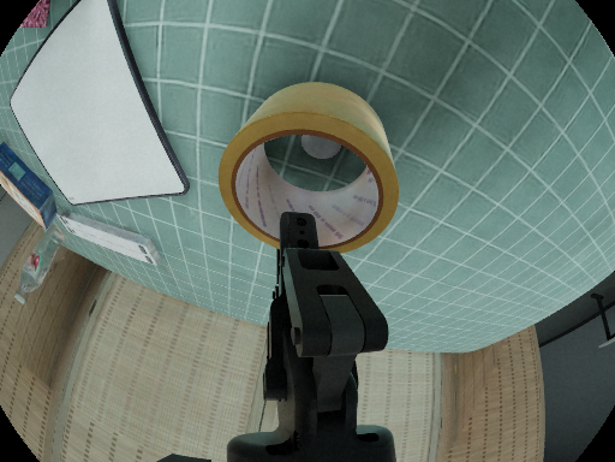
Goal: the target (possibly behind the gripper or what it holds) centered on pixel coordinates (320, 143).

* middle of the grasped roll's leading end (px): [316, 149]
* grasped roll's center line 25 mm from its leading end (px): [311, 169]
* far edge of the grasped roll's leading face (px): [305, 199]
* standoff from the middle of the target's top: 8 mm
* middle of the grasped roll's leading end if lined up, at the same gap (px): [319, 149]
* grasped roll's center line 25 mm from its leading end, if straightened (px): [311, 170]
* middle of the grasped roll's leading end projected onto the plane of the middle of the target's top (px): [317, 143]
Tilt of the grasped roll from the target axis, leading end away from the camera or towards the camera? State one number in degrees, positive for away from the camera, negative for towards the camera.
2
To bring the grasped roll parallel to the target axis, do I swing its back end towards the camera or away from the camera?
away
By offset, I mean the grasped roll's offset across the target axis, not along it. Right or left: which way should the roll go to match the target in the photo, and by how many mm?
Right, 2 mm
